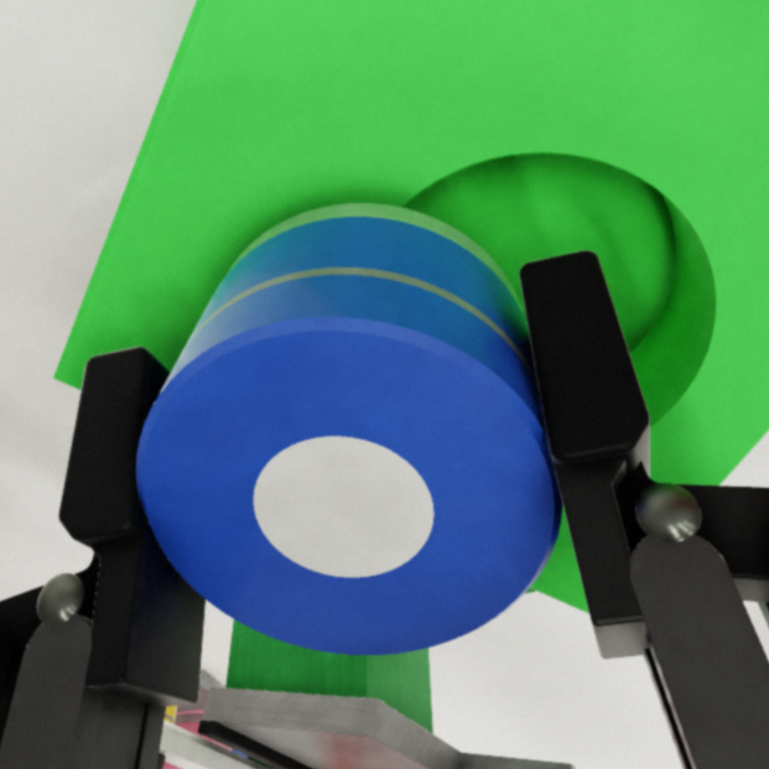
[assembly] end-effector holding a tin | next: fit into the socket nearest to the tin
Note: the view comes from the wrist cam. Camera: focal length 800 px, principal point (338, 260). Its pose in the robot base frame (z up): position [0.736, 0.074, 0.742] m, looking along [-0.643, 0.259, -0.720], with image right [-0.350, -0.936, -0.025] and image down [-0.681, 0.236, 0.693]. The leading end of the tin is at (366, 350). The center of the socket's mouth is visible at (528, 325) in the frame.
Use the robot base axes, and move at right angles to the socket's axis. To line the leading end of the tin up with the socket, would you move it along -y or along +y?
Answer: -y
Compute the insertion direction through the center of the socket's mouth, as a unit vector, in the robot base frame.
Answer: [-0.34, 0.05, -0.94]
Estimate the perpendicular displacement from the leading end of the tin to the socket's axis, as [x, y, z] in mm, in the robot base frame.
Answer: [-5.0, -18.9, 0.7]
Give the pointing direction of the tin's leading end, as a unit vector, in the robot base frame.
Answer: [-0.33, 0.03, -0.94]
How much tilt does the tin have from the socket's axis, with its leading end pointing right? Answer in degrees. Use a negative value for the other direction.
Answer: 1
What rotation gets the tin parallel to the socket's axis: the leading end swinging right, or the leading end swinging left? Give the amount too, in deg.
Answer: Left, 1°
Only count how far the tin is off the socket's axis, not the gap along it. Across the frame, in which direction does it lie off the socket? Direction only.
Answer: left
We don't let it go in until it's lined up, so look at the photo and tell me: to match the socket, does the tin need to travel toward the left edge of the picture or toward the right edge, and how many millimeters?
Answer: Toward the right edge, 20 mm
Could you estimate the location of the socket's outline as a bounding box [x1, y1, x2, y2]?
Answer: [352, 153, 715, 468]
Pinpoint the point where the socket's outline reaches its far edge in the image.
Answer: (532, 468)
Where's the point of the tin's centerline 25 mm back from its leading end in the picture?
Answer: (344, 494)
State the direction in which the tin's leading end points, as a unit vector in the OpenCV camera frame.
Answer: [0.11, -0.42, 0.90]
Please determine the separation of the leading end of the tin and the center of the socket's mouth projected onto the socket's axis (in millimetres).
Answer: 6 mm
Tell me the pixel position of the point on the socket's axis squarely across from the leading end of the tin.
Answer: (534, 348)
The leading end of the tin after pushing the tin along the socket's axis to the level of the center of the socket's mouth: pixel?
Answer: (369, 327)
